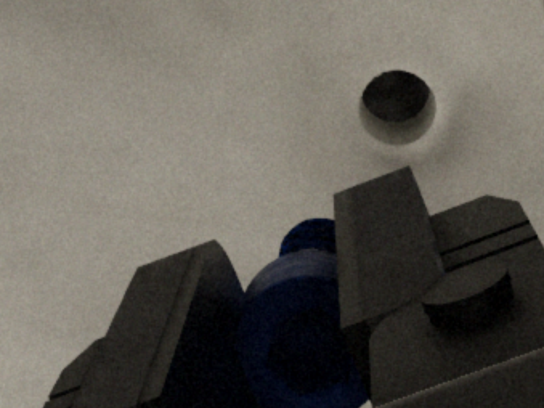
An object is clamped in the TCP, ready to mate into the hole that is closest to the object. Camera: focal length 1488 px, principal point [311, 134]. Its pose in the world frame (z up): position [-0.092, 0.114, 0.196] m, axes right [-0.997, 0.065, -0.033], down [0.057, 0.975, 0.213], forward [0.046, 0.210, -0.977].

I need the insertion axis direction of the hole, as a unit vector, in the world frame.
[0.00, 0.00, -1.00]
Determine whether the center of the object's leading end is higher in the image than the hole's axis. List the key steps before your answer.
Leading end at [320, 255], hole at [397, 108]
Gap along the axis ≈ 41.1 mm
Pushed straight in, it lands at [329, 156]
Its miss has a component of 49.2 px toward the bottom of the picture
Scale that way ≈ 8.08 px/mm
Offset = 49.2 / 8.08 = 6.1 mm
Final answer: No
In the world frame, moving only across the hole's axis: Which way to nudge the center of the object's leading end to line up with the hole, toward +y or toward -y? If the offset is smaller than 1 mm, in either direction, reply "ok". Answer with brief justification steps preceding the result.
Move to the right ≈ 8.2 mm, along [-1.00, 0.07, 0.00]
Move toward the bottom of the picture ≈ -6.1 mm, along [0.07, 1.00, 0.00]
y: 8.2 × 0.07 + -6.1 × 1.0 = -5.5 mm
Final answer: -y
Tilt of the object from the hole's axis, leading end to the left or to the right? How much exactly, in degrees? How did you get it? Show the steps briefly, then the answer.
Leading end at [320, 255]
20 mm back along its center line: [312, 324]
If it were straight, that would be at [313, 326]
The difference has a component of 0.9 px to the left
At about 12.25 px/mm, that's 0.9 / 12.25 = 0.1 mm
Its back end leans asin(0.1 / 20) = 0° that way
Final answer: 0°
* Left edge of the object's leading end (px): [278, 254]
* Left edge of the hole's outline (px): [359, 107]
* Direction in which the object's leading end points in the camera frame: [0.04, -0.20, 0.98]
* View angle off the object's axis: 16°
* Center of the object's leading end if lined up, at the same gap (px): [407, 193]
